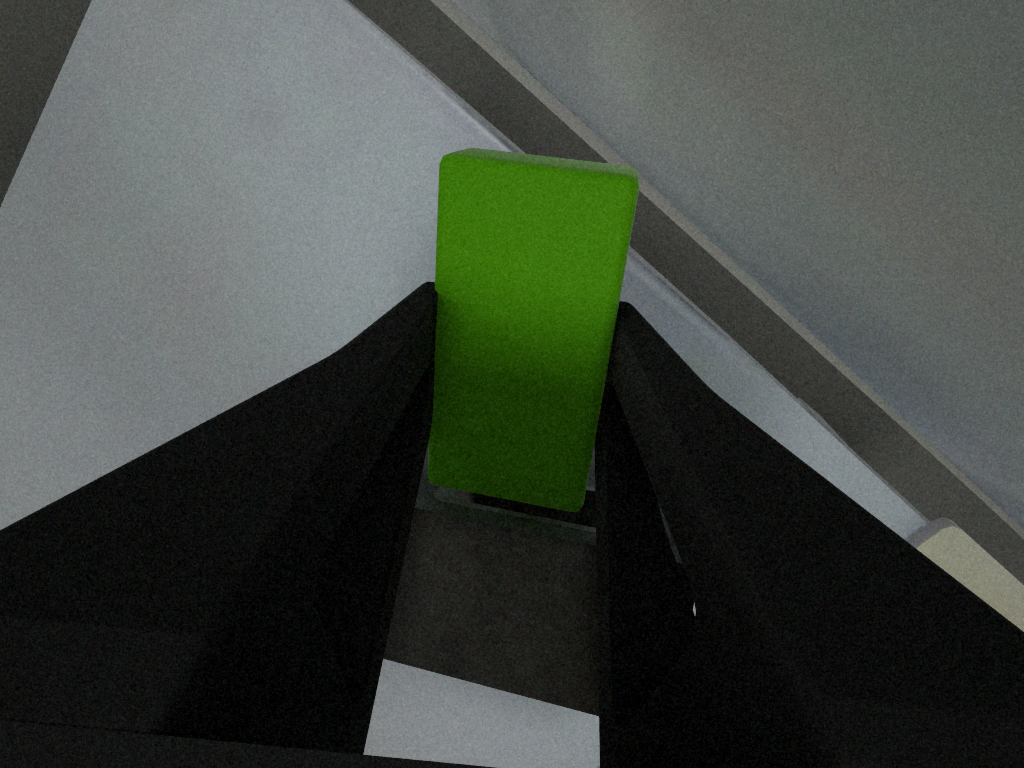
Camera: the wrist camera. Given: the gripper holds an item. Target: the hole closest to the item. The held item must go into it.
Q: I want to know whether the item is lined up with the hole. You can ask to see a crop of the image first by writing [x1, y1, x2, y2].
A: [180, 70, 750, 640]
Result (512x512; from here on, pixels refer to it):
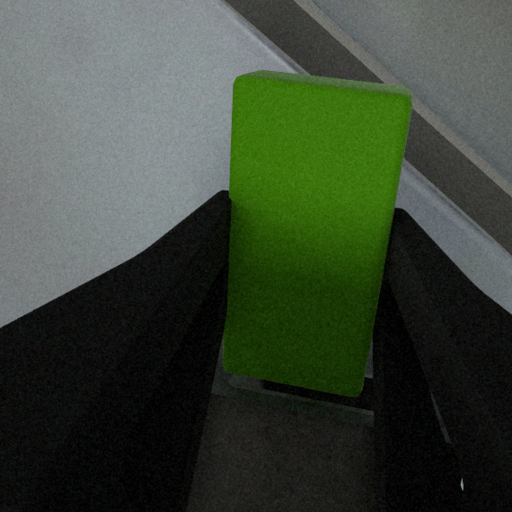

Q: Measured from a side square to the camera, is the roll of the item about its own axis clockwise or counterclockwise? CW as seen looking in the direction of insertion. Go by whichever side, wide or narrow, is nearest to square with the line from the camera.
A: clockwise

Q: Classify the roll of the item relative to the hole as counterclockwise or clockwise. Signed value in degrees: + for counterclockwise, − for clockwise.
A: 4

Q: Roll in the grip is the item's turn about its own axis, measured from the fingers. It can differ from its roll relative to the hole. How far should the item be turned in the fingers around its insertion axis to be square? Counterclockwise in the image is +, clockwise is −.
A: 9°

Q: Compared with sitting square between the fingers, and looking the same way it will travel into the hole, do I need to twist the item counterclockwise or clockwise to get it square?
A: counterclockwise

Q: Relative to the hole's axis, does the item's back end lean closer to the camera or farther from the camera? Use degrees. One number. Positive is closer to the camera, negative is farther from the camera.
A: 11
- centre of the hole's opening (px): (321, 383)
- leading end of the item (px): (295, 368)
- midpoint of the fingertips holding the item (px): (309, 224)
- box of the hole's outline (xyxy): [242, 357, 394, 414]
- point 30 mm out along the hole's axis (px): (338, 246)
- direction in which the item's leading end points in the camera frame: [-0.09, 0.90, 0.43]
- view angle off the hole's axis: 65 degrees
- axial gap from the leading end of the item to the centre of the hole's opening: 2.8 mm
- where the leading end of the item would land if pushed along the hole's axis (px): (294, 380)
